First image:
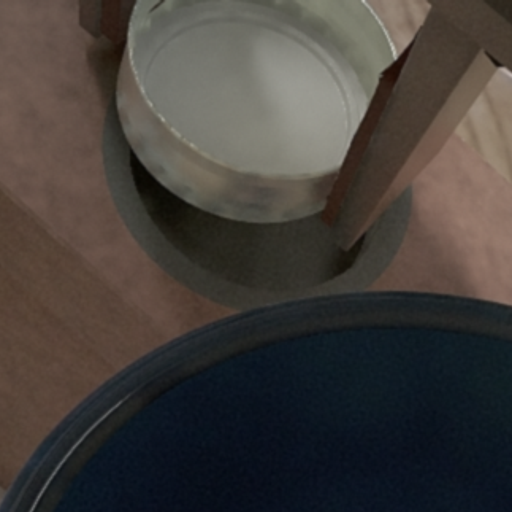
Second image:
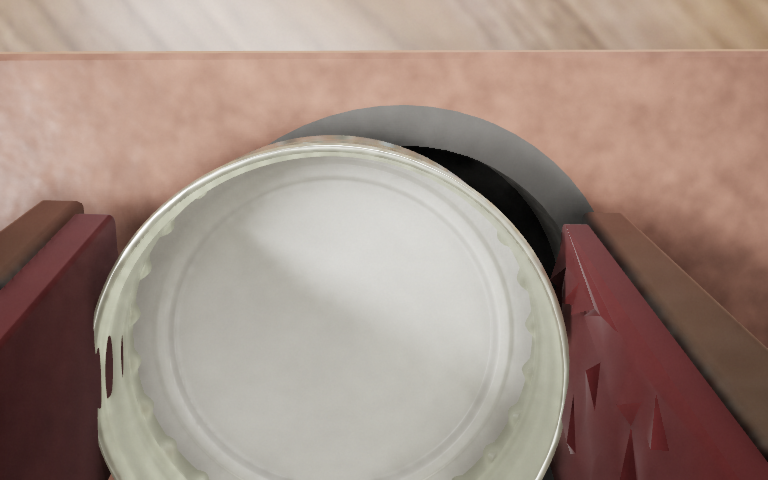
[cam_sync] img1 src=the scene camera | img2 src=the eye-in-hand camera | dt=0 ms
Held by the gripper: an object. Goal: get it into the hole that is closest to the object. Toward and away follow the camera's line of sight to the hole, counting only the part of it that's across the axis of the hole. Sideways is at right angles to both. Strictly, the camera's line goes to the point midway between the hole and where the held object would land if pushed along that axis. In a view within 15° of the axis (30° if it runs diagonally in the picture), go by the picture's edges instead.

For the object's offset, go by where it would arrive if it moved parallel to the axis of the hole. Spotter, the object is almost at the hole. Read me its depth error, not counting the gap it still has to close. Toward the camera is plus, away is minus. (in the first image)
-3.6 mm

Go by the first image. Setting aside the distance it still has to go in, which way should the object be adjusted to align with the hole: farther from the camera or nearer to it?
Nearer

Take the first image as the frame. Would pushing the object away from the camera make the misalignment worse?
Yes

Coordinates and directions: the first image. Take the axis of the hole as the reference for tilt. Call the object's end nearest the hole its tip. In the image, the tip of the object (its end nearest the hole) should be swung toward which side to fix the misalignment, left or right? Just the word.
left

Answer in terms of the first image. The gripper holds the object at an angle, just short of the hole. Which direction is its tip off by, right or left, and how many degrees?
Right, 6 degrees

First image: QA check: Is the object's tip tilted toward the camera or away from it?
The tip is tilted 3° toward the camera.

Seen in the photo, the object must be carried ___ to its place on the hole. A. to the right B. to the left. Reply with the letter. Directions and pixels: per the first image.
A

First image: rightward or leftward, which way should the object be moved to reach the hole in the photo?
rightward
